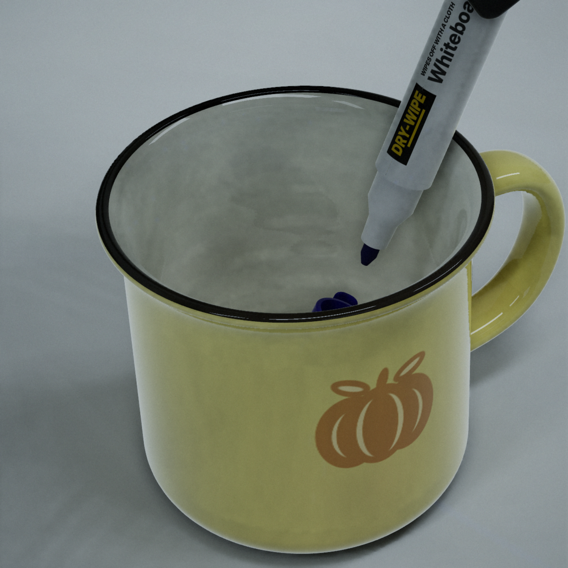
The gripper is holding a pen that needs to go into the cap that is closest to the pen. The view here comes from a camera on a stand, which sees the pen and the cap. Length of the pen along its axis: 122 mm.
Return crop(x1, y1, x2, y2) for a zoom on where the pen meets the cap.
crop(260, 170, 470, 380)
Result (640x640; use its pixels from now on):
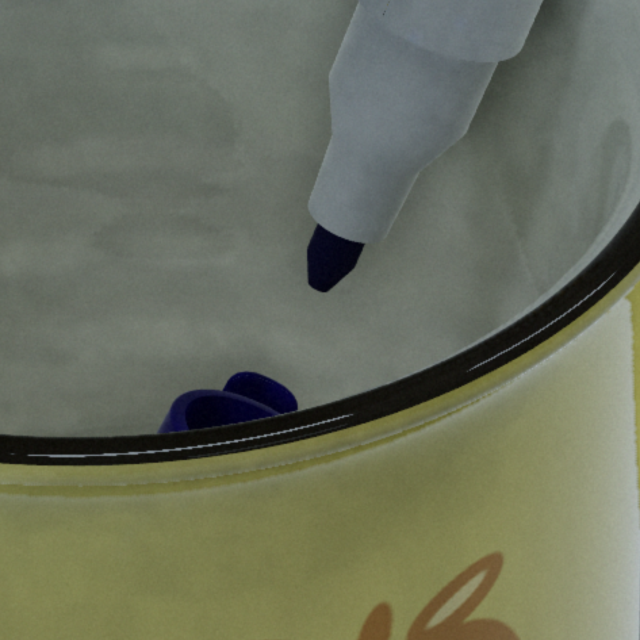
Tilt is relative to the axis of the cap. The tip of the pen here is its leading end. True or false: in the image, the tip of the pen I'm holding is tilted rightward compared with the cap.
True
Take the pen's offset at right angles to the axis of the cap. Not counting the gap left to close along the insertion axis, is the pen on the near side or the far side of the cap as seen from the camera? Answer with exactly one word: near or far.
far
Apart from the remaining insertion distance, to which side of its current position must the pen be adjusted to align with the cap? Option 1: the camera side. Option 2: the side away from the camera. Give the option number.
1
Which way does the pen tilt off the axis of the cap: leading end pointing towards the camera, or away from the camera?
away
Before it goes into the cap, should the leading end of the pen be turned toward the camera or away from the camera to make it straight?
toward
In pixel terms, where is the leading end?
(316, 290)
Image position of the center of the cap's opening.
(254, 443)
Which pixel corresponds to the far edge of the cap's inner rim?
(270, 413)
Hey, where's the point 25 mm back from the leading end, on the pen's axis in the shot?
(422, 46)
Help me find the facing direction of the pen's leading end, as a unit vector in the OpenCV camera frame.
[-0.32, 0.80, 0.50]
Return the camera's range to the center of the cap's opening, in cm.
40.4 cm
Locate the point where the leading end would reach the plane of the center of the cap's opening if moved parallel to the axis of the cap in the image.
(249, 410)
